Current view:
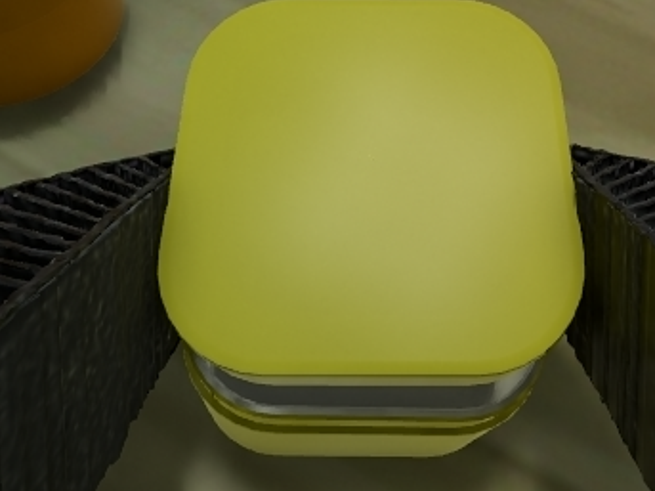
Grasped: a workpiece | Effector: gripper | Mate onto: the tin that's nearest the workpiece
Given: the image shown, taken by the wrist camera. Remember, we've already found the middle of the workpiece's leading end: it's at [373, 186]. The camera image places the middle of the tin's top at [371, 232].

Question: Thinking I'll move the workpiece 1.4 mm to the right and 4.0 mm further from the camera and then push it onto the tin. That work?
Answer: Not yet. That move goes the wrong way. Swing the workpiece's upper end 4.5 deg to the right and 7.1 deg further from the camera, pivoting on its leading end. Shift the workpiece 1.4 mm to the right and 4.0 mm nearer to the camera. Then guide it straight on.
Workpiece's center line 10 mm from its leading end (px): [373, 162]
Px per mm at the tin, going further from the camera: 6.1
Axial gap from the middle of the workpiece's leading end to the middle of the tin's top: 7.7 mm
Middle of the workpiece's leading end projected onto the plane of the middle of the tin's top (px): [368, 207]
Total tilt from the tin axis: 8.4 deg
